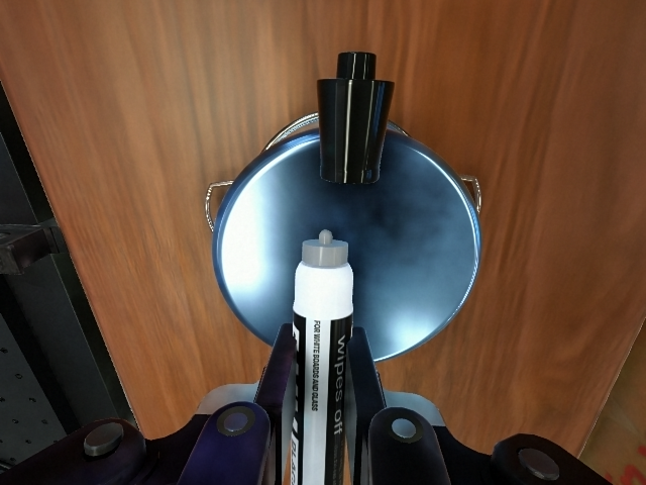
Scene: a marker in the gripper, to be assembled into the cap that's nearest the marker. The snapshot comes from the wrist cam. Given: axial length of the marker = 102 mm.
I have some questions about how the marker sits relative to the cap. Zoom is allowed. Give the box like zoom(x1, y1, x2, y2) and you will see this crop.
zoom(180, 80, 460, 360)
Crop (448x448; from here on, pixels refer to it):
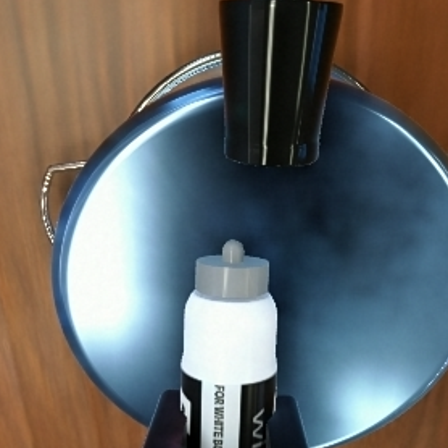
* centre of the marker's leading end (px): [233, 240]
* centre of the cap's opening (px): [270, 156]
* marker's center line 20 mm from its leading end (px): [229, 349]
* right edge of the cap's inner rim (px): [313, 157]
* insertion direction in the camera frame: [0.03, -0.91, -0.42]
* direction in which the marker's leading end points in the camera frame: [0.03, -0.98, -0.17]
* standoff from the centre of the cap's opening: 14.4 mm
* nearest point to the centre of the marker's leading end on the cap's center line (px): [265, 236]
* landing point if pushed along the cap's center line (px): [236, 157]

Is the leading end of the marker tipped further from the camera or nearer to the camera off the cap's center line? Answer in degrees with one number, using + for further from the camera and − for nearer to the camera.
+14.7

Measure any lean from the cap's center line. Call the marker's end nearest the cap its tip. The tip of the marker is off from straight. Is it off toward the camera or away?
away

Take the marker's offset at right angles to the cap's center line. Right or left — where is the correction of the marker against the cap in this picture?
Right

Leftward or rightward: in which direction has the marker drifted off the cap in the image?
Leftward

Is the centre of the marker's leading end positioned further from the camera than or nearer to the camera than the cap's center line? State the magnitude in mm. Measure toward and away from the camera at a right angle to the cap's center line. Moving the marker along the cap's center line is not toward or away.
2.3 mm nearer

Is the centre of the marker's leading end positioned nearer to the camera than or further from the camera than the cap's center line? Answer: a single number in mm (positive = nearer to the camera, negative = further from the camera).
+2.3
